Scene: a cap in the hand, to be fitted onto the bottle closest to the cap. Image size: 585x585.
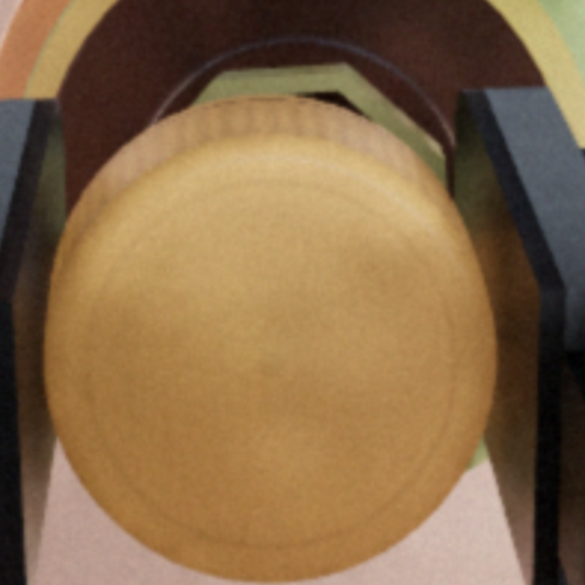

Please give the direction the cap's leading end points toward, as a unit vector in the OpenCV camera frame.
[-0.02, -0.04, 1.00]
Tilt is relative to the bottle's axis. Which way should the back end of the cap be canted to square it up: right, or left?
It should be canted left.
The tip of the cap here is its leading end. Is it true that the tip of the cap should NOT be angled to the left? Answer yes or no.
yes
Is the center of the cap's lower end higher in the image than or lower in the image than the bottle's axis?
lower
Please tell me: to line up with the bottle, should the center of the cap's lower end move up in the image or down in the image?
up
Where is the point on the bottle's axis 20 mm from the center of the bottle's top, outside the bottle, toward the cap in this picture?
(278, 277)
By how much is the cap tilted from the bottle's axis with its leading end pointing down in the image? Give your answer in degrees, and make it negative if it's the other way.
-4.1
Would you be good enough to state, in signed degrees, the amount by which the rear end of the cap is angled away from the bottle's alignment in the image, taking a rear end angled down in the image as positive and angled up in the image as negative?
+4.1°
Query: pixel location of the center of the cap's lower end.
(264, 305)
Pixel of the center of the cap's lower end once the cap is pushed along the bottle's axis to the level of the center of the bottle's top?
(268, 293)
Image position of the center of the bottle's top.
(290, 236)
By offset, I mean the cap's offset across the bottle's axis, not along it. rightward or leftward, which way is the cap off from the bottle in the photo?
leftward
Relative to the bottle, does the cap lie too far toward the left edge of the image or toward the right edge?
It lies too far toward the left edge.
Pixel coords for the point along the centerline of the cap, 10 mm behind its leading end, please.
(269, 339)
